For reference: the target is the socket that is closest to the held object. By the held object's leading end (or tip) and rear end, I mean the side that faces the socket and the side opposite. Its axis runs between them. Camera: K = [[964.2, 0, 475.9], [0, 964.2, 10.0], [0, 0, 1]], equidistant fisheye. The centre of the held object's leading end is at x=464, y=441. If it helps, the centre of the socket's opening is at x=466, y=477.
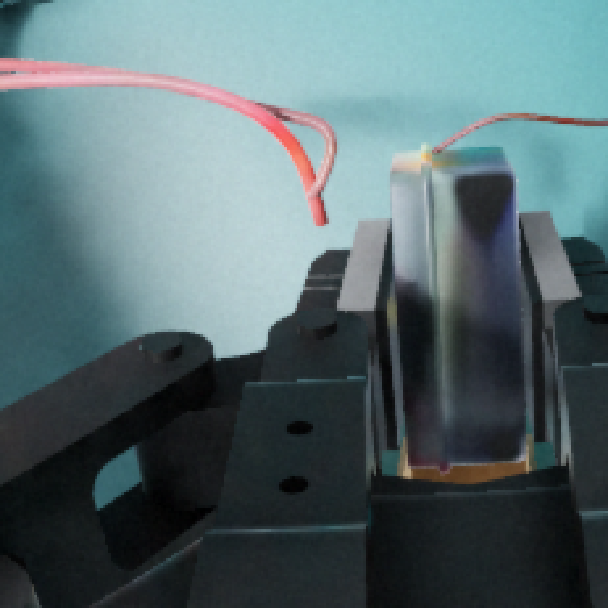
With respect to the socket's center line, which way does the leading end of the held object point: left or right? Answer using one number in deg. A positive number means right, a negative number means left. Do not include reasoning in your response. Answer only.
+0.2

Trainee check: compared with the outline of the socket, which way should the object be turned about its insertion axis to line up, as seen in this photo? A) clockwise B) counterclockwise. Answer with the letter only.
A

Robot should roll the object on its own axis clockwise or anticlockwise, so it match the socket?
clockwise

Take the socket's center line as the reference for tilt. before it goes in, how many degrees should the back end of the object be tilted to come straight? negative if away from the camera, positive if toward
+2.4°

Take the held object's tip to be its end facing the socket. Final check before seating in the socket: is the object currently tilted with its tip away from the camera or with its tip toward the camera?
It is tilted with its tip 2.4° toward the camera.

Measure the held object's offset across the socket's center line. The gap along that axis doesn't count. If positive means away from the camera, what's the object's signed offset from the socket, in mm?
-5 mm

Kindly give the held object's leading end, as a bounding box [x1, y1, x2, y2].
[409, 410, 524, 480]

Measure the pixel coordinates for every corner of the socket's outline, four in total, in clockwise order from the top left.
x=409, y=438, x=526, y=434, x=534, y=522, x=395, y=526

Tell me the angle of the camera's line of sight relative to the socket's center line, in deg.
60.0°

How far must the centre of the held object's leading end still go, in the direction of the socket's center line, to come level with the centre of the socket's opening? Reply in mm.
10 mm

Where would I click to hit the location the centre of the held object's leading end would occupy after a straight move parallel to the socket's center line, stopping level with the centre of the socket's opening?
x=467, y=493
